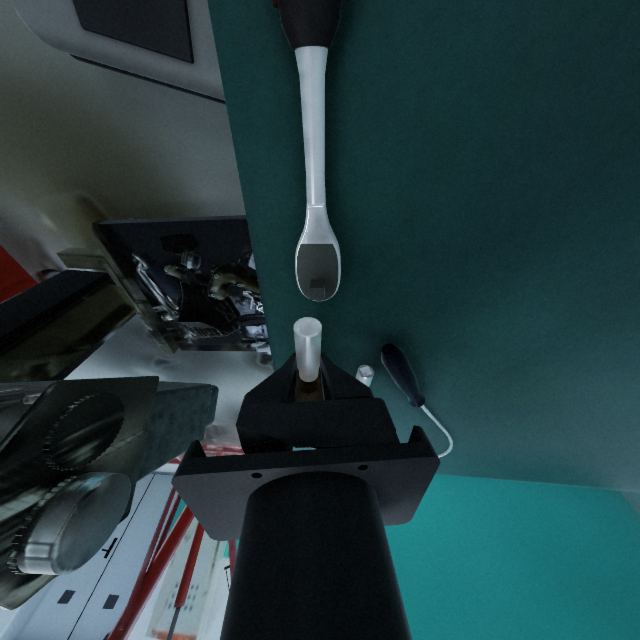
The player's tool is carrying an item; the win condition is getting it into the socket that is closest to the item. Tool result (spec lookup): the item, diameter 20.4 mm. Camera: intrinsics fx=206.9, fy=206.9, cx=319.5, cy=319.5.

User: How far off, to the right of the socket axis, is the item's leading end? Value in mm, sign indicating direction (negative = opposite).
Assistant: 0.4
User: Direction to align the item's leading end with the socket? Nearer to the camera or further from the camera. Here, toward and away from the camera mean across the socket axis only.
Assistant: Nearer
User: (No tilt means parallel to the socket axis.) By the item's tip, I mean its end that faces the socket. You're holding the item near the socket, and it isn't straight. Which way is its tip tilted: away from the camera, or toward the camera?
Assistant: away
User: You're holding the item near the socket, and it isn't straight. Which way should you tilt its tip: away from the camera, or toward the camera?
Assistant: toward
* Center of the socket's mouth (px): (308, 382)
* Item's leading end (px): (308, 373)
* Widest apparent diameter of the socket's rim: 24 px
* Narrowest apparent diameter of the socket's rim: 21 px
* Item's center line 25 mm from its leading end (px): (308, 358)
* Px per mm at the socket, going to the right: 1.1
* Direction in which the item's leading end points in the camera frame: [-0.03, 0.71, 0.70]
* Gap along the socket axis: 1.0 mm
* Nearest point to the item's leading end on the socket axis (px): (308, 381)
